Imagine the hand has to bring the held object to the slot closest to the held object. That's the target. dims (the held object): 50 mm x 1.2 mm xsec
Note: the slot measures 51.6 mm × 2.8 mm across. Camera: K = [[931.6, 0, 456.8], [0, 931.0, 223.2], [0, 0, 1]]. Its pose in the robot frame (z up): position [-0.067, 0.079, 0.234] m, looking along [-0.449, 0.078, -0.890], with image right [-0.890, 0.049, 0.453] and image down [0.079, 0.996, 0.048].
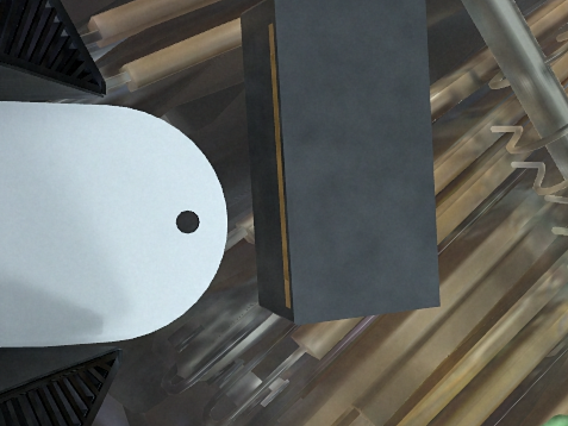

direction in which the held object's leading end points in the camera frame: [0.88, -0.02, 0.47]
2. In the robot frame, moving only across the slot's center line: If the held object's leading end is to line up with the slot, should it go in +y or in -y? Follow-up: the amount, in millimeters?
-y, 11.4 mm
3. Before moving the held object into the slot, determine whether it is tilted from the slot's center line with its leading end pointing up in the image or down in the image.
down
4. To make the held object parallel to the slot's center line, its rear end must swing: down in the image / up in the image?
down
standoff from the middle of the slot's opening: 12.3 mm
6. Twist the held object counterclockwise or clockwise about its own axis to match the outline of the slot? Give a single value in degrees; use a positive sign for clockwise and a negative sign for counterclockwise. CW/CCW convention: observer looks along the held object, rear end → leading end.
4
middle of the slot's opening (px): [279, 167]
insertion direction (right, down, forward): [0.89, -0.08, 0.45]
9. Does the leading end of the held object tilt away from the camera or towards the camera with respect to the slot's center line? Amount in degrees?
away, 1 deg
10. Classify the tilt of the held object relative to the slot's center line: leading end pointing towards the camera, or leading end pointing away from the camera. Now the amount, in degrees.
away, 1 deg
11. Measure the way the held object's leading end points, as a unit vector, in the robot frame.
[-1.00, 0.06, -0.02]
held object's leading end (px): [226, 221]
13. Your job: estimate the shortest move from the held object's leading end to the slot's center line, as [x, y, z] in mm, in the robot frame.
[0.0, -11.4, 1.9]
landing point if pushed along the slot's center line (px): [280, 217]
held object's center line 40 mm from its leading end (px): [31, 224]
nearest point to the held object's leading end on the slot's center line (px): [225, 170]
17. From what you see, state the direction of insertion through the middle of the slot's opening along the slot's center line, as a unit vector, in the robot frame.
[-1.00, 0.00, 0.00]
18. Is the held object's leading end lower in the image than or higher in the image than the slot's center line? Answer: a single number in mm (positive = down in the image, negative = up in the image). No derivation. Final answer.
11.3
